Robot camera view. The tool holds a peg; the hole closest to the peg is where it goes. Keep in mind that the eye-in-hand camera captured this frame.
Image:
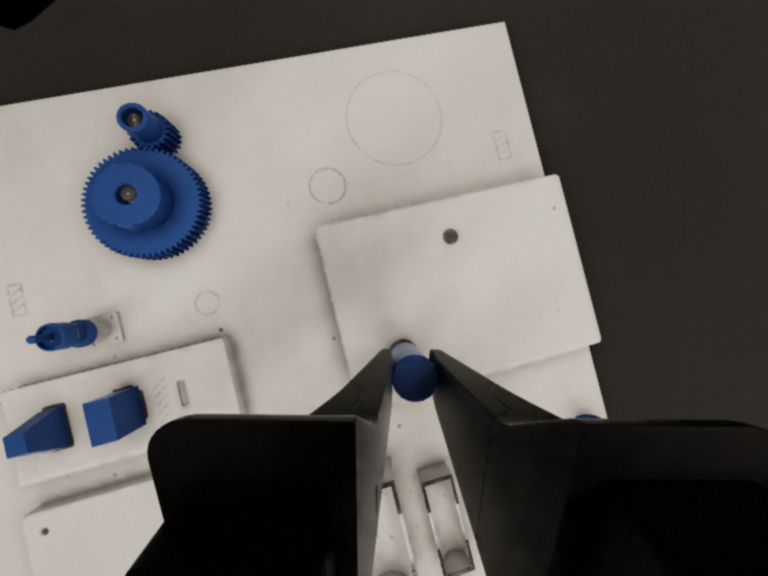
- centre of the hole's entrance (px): [403, 354]
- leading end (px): [405, 357]
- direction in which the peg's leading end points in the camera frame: [0.02, 0.12, 0.99]
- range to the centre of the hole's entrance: 15.2 cm
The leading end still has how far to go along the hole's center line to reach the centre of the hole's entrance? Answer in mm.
Hard to tell from nearly end-on: probably 4 to 20 mm. A look from the side would settle it.
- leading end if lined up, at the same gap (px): [405, 357]
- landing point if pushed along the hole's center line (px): [403, 354]
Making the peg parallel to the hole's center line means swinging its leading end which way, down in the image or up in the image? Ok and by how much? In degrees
up, 5°
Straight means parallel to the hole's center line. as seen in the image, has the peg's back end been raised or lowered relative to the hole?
it's been raised.
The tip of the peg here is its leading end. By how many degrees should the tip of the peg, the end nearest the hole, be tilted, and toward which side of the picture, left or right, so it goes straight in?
5° to the left
